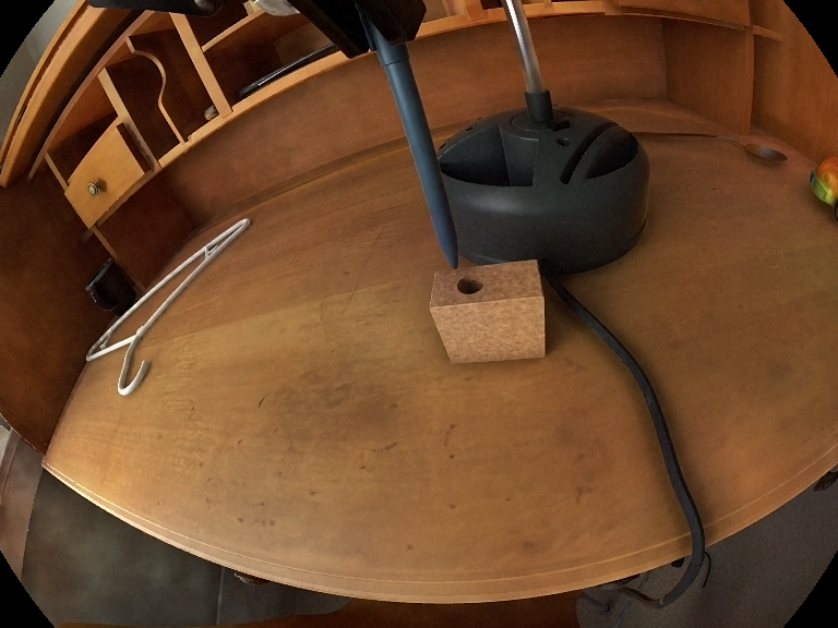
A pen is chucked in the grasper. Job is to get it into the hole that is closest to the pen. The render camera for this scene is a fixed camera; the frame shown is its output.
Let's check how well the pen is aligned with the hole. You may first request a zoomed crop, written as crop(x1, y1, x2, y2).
crop(410, 200, 520, 310)
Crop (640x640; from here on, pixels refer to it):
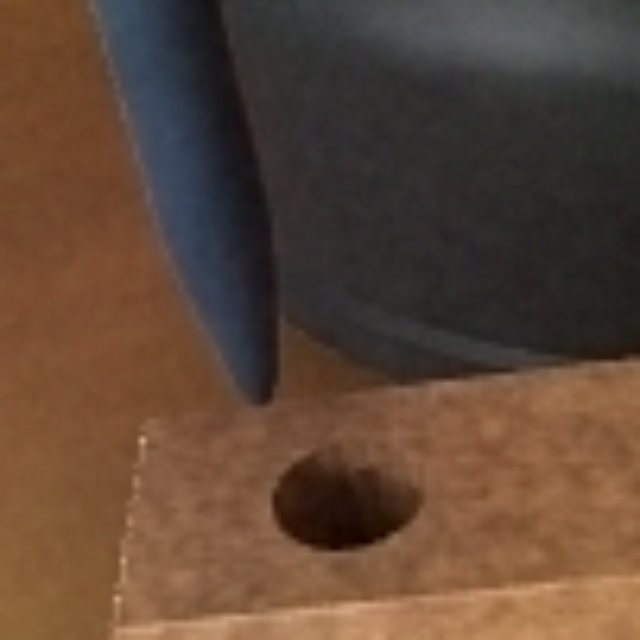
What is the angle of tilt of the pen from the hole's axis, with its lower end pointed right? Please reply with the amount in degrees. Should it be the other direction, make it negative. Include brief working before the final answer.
Lower end at [261, 400]
30 mm back along its center line: [177, 78]
If it were straight, that would be at [163, 83]
The difference has a component of 14.5 px right
At about 14.31 px/mm, that's 14.5 / 14.31 = 1.0 mm
Its tail end leans asin(1.0 / 30) = 2° that way, so its lower end points left
=> -2
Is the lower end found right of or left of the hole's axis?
left
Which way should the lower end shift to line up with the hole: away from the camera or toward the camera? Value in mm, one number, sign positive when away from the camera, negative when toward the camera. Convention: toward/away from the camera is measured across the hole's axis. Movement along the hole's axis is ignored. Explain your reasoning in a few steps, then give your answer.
Lower end at [261, 400], hole at [349, 493]
Gap along the axis ≈ 2.9 mm
Pushed straight in, it lands at [270, 428]
Its miss has a component of 84.1 px away from the camera
Scale that way ≈ 8.4 px/mm
Offset = 84.1 / 8.4 = 10.0 mm
=> -10.0
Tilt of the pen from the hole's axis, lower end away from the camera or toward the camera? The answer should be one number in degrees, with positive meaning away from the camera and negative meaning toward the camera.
0
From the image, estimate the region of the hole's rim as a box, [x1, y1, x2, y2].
[271, 439, 428, 550]
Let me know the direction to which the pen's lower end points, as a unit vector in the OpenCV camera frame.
[0.26, 0.67, 0.70]
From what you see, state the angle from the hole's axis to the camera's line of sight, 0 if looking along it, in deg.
48°
